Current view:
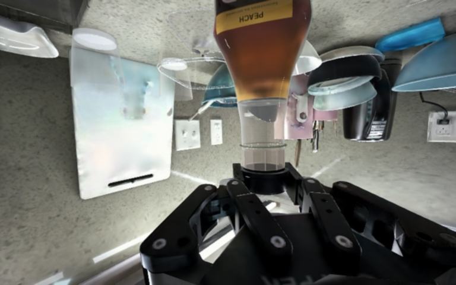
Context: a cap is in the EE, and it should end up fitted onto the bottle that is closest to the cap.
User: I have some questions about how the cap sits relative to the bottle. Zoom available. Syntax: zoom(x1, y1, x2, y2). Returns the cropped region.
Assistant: zoom(230, 120, 330, 220)
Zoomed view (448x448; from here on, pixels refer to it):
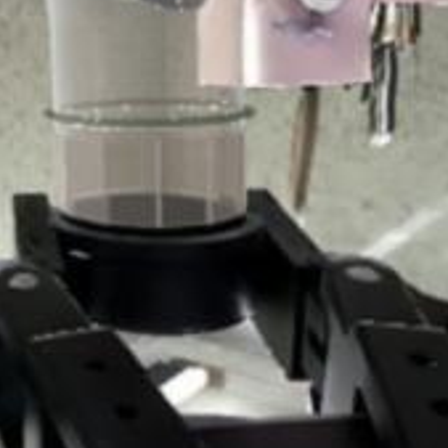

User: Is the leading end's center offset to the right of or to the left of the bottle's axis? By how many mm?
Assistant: right, 0.4 mm

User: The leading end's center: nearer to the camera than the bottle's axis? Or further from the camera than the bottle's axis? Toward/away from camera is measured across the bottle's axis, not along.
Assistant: further

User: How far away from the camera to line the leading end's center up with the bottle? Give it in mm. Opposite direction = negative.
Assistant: -4.6

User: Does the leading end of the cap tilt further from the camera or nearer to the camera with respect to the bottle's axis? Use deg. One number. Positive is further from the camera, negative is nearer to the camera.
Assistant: 0

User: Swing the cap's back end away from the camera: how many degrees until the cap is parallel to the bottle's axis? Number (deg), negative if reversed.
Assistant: 0

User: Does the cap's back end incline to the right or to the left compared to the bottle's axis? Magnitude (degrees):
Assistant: 0°
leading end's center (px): [151, 213]
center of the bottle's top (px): [149, 203]
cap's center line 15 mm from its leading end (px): [151, 288]
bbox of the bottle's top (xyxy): [56, 184, 246, 227]
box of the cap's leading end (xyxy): [46, 191, 262, 242]
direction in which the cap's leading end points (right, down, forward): [-0.02, -1.00, -0.09]
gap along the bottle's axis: 3.1 mm
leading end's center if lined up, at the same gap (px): [149, 219]
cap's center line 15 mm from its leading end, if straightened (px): [152, 288]
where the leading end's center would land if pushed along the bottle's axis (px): [151, 198]
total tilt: 0°
